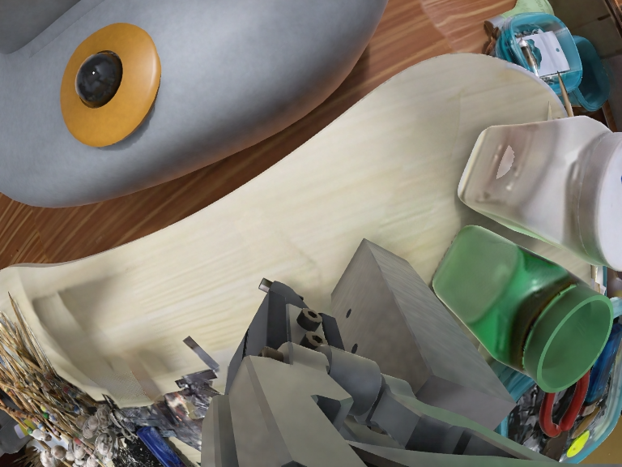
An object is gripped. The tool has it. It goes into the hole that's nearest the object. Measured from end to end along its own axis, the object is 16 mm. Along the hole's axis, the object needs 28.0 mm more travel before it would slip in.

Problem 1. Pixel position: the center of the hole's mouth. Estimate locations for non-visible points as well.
[354, 349]
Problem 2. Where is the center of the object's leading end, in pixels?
[300, 302]
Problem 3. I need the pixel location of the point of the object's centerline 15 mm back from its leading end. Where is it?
[264, 284]
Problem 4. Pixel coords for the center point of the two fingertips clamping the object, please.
[279, 285]
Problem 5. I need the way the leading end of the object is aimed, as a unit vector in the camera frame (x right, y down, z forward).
[0.88, 0.46, 0.14]
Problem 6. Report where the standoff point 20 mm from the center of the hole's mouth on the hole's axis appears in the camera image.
[309, 329]
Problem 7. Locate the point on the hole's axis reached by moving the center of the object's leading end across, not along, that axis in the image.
[290, 320]
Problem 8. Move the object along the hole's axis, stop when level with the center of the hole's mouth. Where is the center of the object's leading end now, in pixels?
[365, 332]
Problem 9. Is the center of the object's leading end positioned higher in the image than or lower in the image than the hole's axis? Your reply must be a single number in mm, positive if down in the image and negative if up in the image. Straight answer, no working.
-8
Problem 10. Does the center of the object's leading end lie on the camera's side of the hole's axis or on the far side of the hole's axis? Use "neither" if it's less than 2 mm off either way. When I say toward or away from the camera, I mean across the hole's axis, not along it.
camera's side
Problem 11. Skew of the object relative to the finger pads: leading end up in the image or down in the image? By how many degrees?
0°
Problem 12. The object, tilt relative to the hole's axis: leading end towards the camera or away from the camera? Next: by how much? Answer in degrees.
away, 4°
